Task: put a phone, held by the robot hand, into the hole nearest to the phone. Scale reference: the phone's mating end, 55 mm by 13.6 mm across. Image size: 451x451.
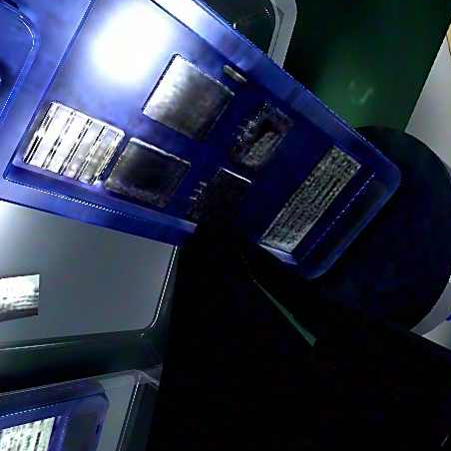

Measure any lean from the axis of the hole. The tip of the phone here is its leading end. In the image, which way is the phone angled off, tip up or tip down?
Tip down
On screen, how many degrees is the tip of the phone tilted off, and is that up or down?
6°, down
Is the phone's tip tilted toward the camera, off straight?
Yes.
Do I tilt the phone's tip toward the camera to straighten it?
No.
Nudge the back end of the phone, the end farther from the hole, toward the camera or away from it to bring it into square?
Toward the camera
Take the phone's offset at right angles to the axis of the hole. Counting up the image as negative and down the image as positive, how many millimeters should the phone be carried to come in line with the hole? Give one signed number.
+4.0 mm
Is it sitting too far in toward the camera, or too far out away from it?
Too far in toward the camera
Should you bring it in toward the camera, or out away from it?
Out away from it
